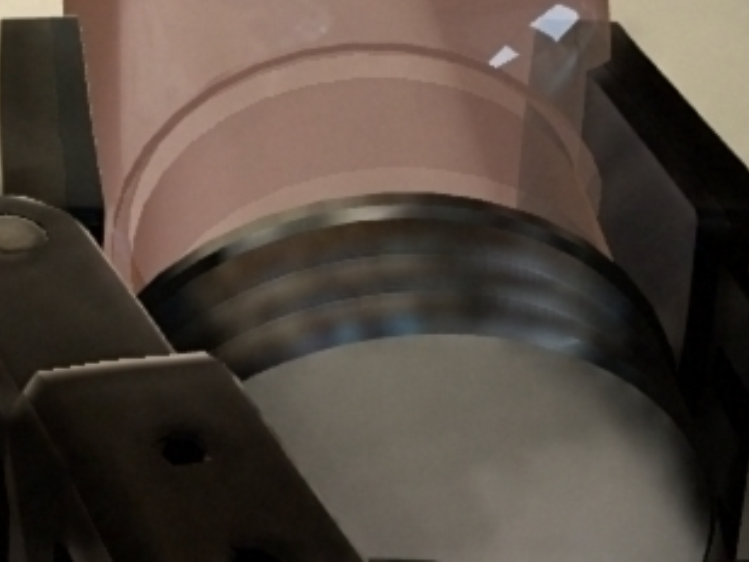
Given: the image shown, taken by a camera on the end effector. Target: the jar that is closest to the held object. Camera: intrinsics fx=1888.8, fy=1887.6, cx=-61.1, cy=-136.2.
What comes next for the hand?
Swing the held object's rear end 2 degrees to the left, pivoting on its leading end. Shift the held object 2 mm to the right. Then push it straight on.
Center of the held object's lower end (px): x=370, y=419
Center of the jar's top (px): x=383, y=357
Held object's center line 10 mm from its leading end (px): x=394, y=528
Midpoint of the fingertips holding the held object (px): x=294, y=126
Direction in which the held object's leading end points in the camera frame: [0.03, -0.51, 0.86]
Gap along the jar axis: 6 mm
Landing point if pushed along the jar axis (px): x=360, y=364
